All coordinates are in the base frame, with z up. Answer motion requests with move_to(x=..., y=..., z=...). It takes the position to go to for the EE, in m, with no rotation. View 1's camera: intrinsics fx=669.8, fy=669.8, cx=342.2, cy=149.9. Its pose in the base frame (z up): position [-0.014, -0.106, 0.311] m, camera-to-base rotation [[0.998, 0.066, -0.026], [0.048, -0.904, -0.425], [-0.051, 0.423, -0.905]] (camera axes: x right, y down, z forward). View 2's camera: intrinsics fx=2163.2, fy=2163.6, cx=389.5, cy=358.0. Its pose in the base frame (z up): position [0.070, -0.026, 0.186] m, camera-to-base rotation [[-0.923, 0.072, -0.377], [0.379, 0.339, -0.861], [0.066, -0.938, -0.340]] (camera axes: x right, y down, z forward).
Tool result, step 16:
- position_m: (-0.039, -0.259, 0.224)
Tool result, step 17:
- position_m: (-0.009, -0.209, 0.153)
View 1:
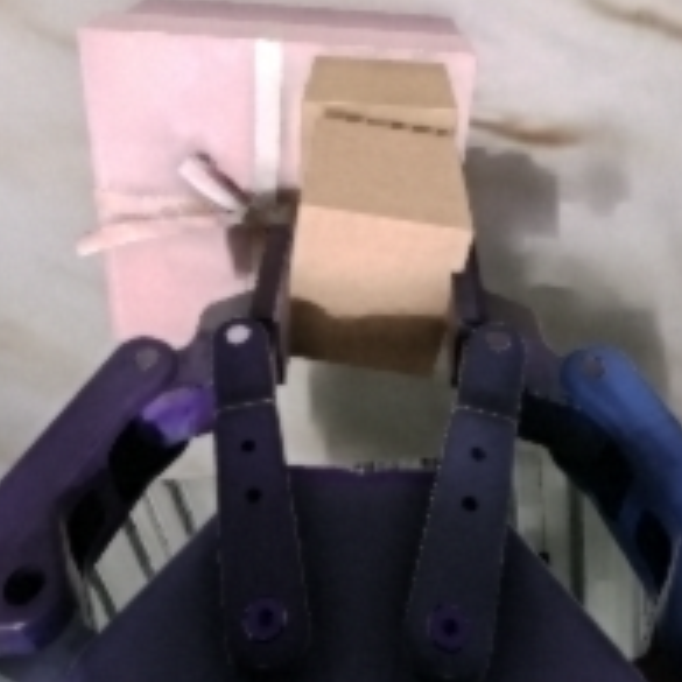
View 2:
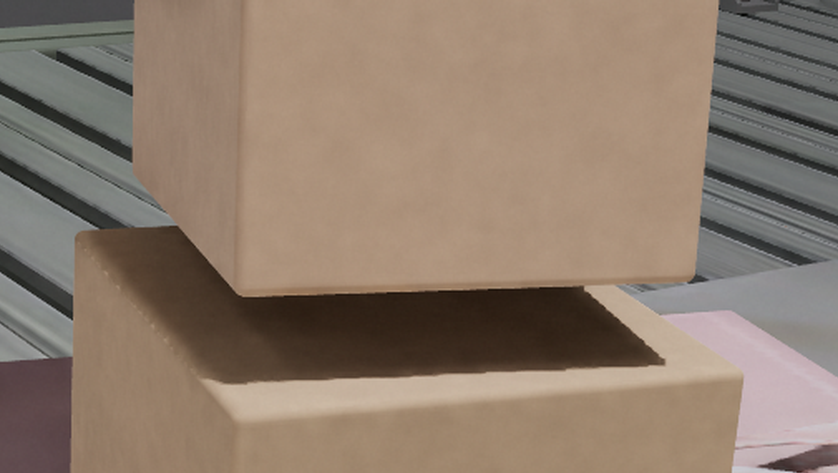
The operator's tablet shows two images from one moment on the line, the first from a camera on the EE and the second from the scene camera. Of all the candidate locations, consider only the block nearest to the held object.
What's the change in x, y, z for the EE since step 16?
(0.030, 0.050, -0.071)
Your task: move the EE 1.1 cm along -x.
move_to(x=-0.020, y=-0.209, z=0.153)
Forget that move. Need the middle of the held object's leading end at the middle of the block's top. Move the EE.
move_to(x=-0.009, y=-0.208, z=0.146)
